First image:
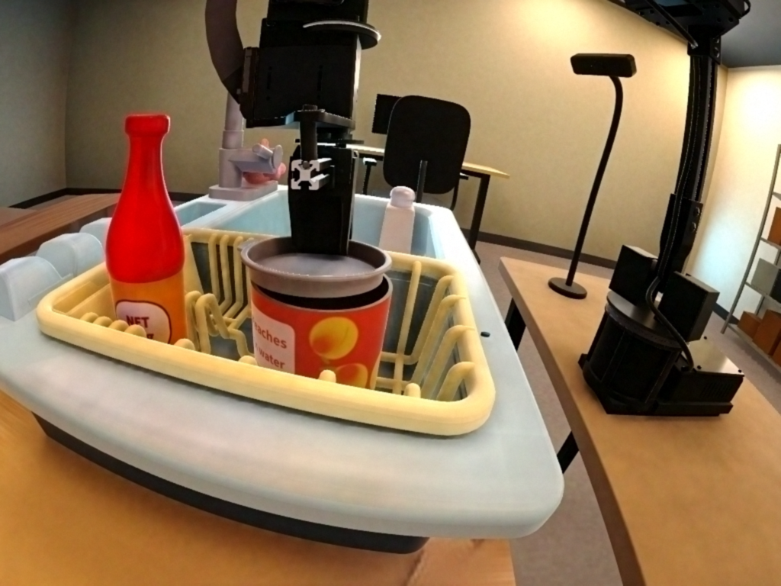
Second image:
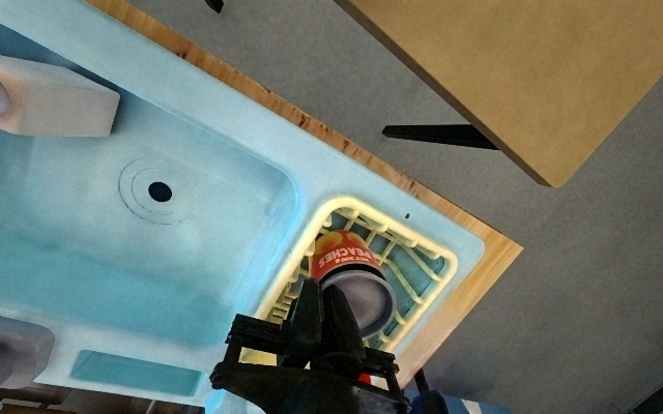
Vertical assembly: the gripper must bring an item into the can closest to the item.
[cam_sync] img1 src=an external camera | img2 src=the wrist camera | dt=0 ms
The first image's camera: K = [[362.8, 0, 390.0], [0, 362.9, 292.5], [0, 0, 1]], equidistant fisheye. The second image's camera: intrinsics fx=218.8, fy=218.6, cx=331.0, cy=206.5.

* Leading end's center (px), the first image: (315, 271)
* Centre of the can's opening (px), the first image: (321, 278)
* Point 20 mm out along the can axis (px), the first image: (325, 234)
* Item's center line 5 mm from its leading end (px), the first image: (316, 260)
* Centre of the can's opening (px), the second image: (351, 295)
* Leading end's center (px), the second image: (351, 301)
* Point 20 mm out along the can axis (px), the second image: (357, 316)
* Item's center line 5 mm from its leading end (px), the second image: (352, 306)
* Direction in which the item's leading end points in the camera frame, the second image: [-0.08, -0.34, 0.94]
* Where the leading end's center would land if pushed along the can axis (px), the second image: (350, 298)
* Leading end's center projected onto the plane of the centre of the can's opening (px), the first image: (315, 278)

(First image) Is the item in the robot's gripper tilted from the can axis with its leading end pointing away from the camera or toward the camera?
Toward

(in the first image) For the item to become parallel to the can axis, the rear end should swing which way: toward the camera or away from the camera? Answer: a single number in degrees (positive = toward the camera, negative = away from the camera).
4

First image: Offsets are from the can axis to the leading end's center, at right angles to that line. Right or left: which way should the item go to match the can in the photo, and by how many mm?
Right, 2.9 mm

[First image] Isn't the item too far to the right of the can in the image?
No

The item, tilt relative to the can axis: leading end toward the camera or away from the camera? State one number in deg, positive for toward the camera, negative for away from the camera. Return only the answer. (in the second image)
-1
